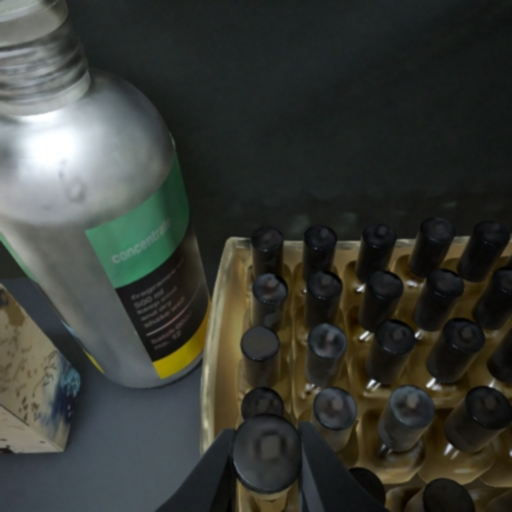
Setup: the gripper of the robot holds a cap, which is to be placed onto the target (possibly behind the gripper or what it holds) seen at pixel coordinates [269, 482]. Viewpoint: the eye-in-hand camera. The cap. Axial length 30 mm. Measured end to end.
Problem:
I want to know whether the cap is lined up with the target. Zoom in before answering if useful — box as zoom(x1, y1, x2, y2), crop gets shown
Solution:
zoom(200, 352, 360, 512)
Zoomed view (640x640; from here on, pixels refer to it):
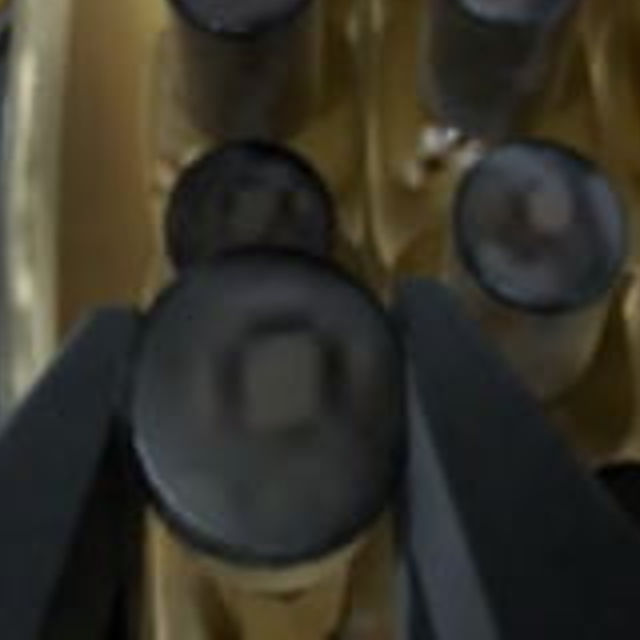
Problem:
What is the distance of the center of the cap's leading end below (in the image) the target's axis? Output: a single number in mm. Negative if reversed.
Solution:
+3.4
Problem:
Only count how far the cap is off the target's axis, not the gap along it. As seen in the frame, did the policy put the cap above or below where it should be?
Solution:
Below
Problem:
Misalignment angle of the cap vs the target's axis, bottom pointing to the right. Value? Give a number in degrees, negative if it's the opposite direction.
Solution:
-1
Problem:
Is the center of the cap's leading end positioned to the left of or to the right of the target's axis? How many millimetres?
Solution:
0.3 mm right
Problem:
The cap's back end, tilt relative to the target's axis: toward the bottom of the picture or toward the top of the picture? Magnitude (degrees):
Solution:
8 deg down
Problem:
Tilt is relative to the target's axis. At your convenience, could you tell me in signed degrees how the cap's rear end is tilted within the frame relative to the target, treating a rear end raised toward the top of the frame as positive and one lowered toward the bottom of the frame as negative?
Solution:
-8°
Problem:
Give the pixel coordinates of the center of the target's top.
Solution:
(276, 521)
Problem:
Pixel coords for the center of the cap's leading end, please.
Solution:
(270, 456)
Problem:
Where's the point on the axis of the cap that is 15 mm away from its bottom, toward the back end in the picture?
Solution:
(268, 430)
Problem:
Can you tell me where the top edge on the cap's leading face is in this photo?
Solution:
(268, 329)
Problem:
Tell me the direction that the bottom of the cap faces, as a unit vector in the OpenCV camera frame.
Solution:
[0.03, 0.51, 0.86]
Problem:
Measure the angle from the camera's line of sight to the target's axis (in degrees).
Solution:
12
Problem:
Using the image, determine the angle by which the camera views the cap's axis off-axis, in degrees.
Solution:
5
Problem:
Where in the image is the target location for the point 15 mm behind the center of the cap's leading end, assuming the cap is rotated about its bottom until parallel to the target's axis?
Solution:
(263, 391)
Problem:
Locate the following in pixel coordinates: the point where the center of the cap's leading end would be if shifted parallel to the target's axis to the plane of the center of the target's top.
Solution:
(281, 568)
